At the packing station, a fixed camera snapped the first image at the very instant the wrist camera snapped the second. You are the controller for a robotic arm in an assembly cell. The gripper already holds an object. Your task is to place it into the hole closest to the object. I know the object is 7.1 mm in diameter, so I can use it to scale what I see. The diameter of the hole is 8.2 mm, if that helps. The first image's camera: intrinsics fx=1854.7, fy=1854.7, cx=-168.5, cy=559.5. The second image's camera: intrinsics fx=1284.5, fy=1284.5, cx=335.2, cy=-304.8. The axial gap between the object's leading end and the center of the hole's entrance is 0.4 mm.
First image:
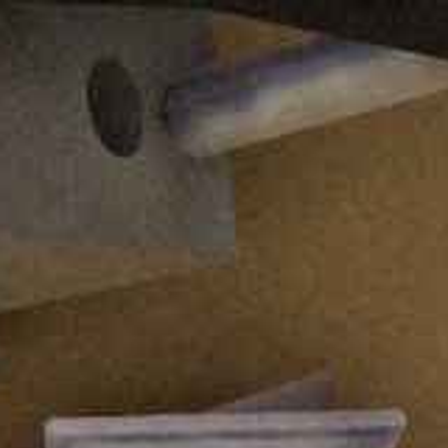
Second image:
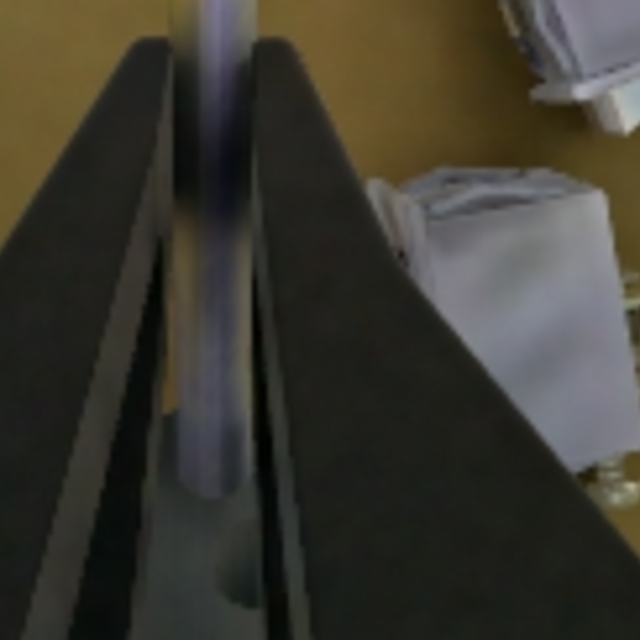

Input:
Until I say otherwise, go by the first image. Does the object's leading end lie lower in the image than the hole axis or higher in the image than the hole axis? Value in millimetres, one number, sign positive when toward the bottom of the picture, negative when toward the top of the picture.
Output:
2.3

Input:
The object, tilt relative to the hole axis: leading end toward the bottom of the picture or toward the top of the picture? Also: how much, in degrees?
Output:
down, 0.4°

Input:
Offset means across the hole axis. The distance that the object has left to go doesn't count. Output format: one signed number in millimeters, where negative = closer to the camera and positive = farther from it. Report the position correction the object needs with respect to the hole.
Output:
-9.1

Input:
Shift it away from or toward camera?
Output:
Toward

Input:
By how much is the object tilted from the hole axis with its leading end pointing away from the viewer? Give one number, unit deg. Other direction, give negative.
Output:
-0.9
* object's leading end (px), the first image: (180, 118)
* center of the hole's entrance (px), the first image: (115, 107)
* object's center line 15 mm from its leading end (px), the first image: (346, 69)
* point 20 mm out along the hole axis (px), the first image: (345, 39)
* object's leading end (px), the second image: (215, 470)
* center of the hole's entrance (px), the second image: (257, 561)
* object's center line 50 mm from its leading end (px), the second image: (213, 10)
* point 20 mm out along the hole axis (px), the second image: (263, 389)
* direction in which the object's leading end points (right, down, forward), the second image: [-0.03, 0.94, 0.34]
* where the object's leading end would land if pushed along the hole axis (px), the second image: (215, 474)
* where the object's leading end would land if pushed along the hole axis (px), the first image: (176, 119)

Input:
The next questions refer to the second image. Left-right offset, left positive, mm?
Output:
4.0 mm

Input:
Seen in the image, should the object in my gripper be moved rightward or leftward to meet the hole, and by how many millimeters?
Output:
Rightward, 4.0 mm
